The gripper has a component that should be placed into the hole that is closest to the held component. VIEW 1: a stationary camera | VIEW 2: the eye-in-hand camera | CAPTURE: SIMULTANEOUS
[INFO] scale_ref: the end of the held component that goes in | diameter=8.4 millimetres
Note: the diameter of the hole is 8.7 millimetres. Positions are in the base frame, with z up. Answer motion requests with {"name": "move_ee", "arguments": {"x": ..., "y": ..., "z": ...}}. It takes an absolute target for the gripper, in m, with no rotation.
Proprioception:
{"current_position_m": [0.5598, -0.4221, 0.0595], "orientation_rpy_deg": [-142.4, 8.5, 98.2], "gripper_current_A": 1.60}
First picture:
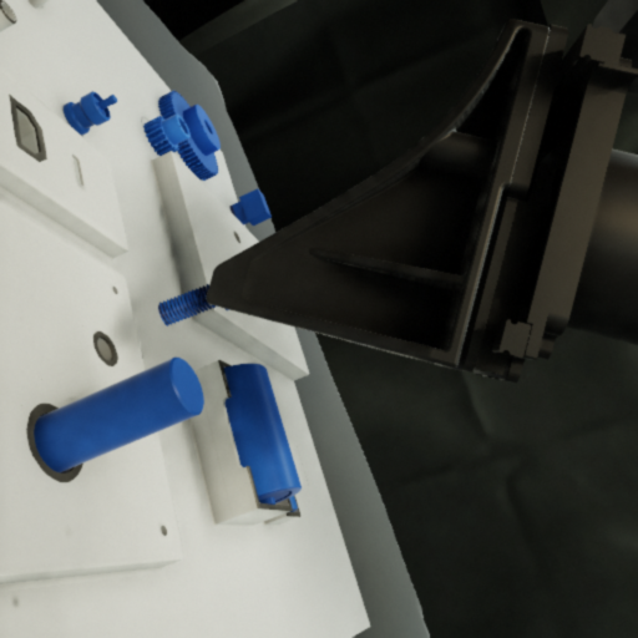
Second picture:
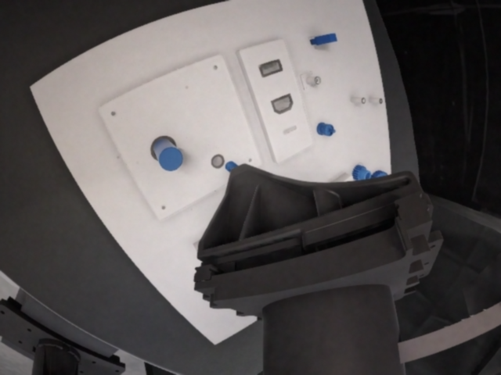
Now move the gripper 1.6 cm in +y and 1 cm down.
{"name": "move_ee", "arguments": {"x": 0.5598, "y": -0.4061, "z": 0.0495}}
